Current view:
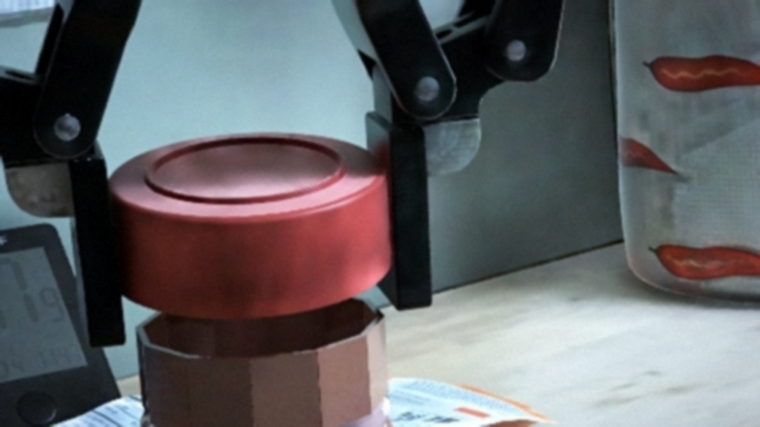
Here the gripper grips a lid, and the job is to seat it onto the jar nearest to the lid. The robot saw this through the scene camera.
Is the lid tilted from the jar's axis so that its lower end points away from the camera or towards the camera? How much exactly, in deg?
Away, 6 degrees
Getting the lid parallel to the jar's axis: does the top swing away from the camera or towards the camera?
Away
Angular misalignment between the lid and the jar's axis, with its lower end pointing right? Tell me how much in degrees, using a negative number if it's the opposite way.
-1
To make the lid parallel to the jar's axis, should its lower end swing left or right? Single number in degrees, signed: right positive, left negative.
1
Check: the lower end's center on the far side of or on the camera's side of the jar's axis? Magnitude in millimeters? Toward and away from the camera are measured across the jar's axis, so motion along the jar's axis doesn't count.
Far side, 0.1 mm
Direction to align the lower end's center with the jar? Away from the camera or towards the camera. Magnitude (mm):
Towards, 0.1 mm
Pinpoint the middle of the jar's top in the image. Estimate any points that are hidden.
(259, 320)
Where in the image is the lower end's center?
(251, 264)
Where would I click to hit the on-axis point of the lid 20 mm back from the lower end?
(245, 169)
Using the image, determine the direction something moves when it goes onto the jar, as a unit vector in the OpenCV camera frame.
[0.06, 0.97, 0.23]
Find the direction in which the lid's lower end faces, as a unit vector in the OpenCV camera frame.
[0.03, 0.94, 0.33]
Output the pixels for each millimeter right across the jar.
5.0
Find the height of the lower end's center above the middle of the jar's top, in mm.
11.7 mm
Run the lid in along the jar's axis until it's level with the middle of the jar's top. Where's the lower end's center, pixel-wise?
(255, 321)
